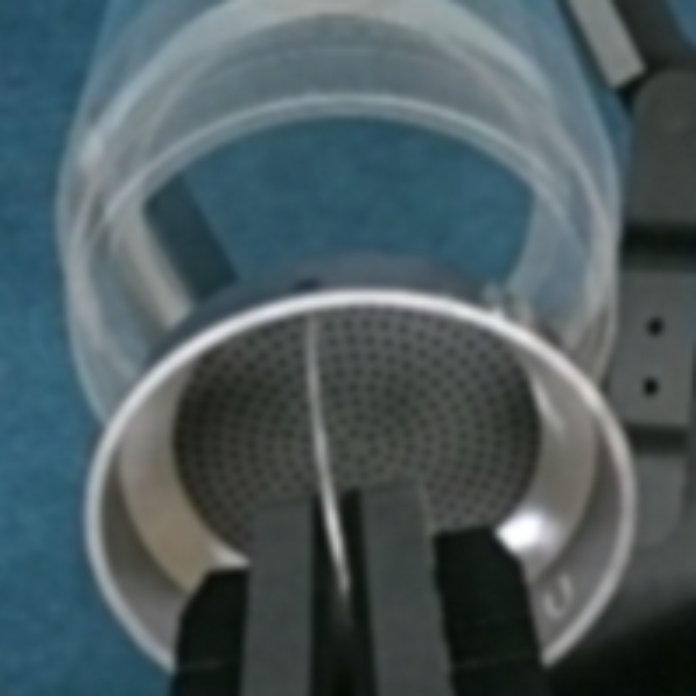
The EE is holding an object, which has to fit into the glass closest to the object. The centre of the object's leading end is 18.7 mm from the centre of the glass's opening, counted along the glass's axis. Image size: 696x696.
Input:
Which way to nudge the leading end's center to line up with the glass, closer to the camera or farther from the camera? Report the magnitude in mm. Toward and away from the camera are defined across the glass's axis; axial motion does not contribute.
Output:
farther, 0.6 mm
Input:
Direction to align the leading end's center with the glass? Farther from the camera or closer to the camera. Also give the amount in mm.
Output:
farther, 0.6 mm
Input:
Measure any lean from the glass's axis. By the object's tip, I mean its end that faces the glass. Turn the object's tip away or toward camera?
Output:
toward
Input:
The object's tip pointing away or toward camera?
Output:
away
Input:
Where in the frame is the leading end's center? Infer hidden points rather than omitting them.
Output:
(357, 446)
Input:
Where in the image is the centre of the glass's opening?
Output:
(344, 345)
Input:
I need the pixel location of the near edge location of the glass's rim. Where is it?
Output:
(331, 115)
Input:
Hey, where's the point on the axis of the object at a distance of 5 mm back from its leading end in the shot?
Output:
(359, 474)
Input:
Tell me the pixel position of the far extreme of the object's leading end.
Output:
(365, 602)
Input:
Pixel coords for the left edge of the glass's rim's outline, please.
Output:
(98, 358)
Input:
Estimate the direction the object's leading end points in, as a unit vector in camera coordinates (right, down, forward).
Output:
[-0.04, -0.58, 0.82]
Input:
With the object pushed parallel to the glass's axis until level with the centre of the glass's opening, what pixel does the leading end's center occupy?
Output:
(351, 341)
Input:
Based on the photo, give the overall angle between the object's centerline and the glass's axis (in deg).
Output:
4.7 degrees
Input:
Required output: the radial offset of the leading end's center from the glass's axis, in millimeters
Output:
1.0 mm
